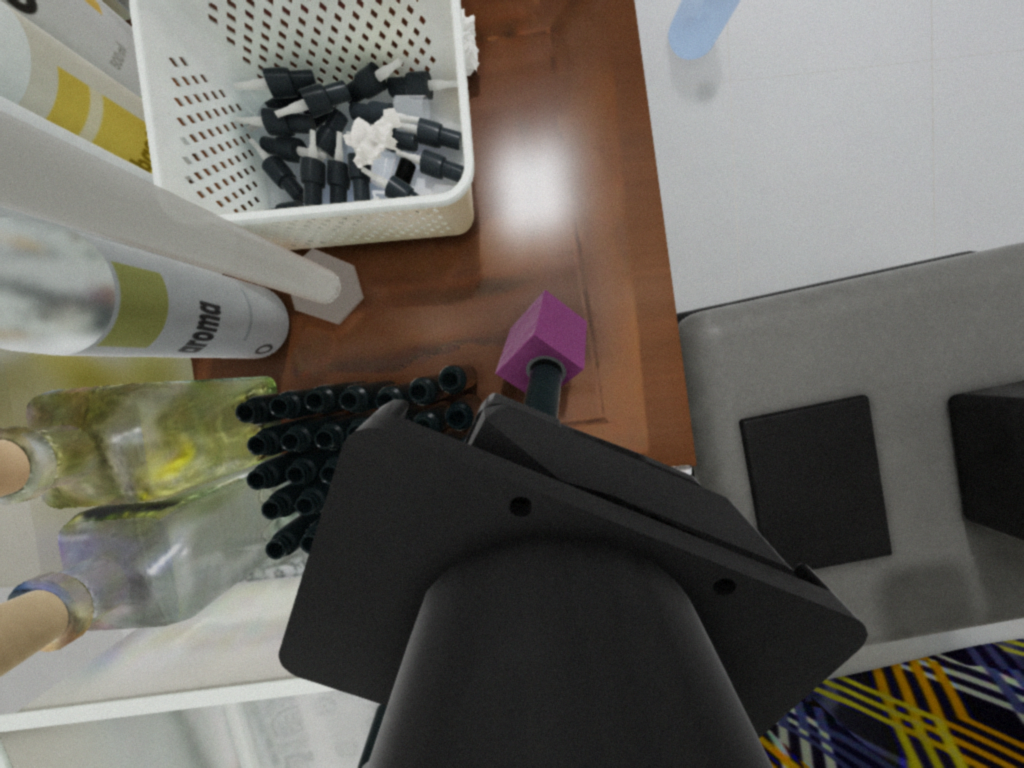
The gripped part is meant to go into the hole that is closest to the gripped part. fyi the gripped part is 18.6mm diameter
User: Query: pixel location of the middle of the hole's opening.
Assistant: (545, 371)
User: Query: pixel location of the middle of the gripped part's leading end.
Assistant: (545, 376)
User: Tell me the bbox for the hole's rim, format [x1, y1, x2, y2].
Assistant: [529, 359, 562, 383]
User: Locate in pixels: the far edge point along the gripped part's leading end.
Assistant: (543, 389)
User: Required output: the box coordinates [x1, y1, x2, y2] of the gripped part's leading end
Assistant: [529, 363, 561, 389]
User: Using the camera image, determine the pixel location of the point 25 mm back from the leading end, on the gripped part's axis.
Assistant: (541, 404)
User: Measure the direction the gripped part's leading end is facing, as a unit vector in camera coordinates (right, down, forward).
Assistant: [0.18, -0.61, 0.77]
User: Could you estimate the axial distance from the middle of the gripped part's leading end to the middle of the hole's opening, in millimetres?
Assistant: 5 mm
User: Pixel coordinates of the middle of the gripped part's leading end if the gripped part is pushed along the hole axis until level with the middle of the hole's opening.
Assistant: (546, 371)
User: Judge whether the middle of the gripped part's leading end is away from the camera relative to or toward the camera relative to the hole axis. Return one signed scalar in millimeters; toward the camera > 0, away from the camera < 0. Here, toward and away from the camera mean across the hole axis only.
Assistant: 1
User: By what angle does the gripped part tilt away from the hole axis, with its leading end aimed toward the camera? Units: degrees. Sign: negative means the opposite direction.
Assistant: -5
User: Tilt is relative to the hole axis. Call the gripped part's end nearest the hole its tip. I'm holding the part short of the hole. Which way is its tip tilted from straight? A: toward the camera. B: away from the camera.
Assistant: B
